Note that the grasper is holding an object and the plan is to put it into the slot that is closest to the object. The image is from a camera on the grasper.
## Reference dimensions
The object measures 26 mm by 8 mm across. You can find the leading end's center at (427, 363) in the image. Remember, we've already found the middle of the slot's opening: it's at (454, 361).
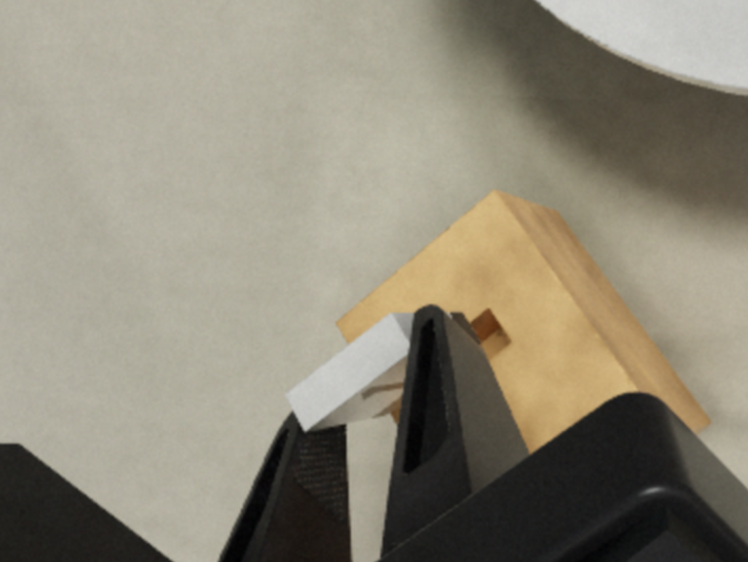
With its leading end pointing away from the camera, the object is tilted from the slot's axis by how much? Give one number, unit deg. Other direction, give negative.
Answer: 1
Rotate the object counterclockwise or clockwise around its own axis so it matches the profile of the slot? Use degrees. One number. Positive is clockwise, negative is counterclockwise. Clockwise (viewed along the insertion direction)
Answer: -2
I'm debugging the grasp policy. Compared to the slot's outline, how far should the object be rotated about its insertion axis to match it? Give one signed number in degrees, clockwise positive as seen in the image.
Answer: -2°
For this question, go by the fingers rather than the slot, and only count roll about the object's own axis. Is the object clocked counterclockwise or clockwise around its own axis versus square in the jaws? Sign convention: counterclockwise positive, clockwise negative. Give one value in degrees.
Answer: 0
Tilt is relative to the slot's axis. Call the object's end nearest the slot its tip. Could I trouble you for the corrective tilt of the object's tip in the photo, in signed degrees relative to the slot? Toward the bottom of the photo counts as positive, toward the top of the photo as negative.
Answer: +2°
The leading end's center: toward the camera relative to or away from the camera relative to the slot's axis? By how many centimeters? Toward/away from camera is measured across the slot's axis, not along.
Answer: toward, 0.36 cm
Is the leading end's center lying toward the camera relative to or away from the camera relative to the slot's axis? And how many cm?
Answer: toward, 0.36 cm
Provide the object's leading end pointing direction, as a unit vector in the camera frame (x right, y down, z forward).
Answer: [0.37, 0.16, 0.91]
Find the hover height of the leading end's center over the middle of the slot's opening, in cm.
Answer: 2.19 cm
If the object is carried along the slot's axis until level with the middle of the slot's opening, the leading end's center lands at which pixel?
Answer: (469, 362)
